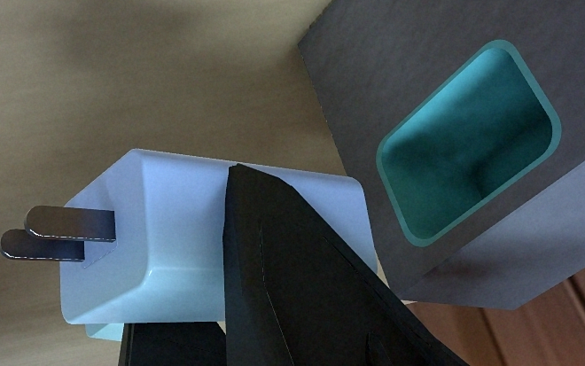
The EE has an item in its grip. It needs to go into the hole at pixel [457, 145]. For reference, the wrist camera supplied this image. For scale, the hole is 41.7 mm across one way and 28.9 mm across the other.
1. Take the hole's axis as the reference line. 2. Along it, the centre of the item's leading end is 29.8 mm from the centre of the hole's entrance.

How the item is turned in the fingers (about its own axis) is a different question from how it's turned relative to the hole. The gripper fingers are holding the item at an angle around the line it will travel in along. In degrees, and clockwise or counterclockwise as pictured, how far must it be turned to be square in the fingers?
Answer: 15 degrees, counterclockwise
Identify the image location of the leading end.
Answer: x=311, y=251
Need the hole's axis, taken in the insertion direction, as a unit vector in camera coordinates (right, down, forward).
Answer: [0.81, 0.18, 0.56]
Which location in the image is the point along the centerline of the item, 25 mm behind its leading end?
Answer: x=210, y=246
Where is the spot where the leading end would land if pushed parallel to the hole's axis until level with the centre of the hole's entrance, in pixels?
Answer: x=410, y=264
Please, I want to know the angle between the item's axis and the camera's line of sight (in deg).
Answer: 50°
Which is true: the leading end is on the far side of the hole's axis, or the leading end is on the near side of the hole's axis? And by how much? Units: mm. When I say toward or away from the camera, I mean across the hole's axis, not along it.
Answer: Far side, 6.7 mm
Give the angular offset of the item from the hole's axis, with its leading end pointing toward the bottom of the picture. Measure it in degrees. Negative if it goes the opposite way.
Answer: -3
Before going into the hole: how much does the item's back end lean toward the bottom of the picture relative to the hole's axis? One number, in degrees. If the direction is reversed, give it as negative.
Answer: 3
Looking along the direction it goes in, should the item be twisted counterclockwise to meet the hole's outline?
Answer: Yes.
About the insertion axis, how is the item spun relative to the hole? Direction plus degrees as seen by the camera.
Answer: CW 15°
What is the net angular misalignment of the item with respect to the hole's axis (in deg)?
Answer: 3°
